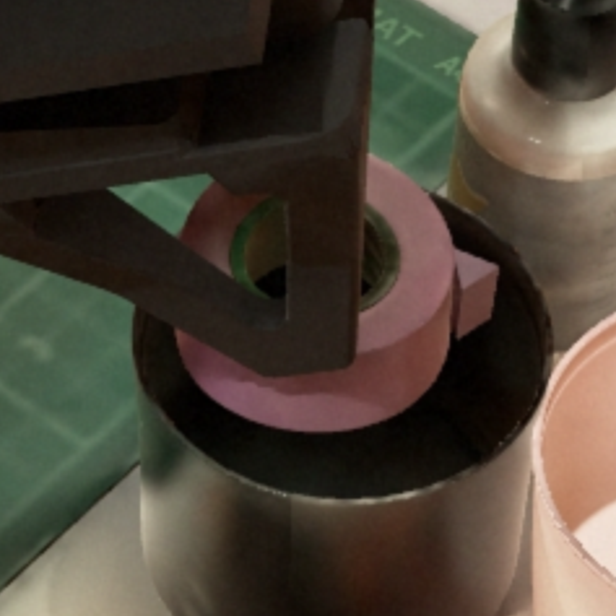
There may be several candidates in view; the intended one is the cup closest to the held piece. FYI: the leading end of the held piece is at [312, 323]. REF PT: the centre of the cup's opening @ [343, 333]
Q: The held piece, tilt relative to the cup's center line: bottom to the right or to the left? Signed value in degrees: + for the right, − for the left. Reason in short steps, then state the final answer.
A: Bottom at [312, 323]
10 mm back along its center line: [315, 283]
If it were straight, that would be at [314, 282]
The difference has a component of 1.4 px to the right
At about 6.63 px/mm, that's 1.4 / 6.63 = 0.2 mm
Its tail end leans asin(0.2 / 10) = 1° that way, so its bottom points to the left
=> -1

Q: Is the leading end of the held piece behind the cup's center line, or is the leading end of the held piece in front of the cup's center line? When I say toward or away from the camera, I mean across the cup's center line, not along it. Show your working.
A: Bottom at [312, 323], cup at [343, 333]
Gap along the axis ≈ 4.4 mm
Pushed straight in, it lands at [311, 341]
Its miss has a component of 9.5 px toward the viewer
Scale that way ≈ 5.11 px/mm
Offset = 9.5 / 5.11 = 1.9 mm
=> in front

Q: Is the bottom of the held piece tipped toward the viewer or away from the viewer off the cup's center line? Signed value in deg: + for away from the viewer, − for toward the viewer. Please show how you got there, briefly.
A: If it were straight, the held piece would be seen about 39° from end-on
It's seen about 37° from end-on
Its tail end leans 39 - 37 = 2° toward the viewer, so its bottom points away from the viewer
=> 2

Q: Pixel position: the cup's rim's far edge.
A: [351, 178]

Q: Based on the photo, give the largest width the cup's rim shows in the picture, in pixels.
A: 407 px

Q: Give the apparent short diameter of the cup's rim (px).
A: 318 px

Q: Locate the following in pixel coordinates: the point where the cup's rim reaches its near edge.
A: [334, 498]

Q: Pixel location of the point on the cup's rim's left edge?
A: [138, 322]

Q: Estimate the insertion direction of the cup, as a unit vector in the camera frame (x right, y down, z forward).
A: [-0.05, 0.63, 0.77]

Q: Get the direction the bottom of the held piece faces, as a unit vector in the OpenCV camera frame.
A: [-0.07, 0.61, 0.79]

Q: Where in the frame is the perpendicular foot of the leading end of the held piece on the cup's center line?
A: [344, 315]
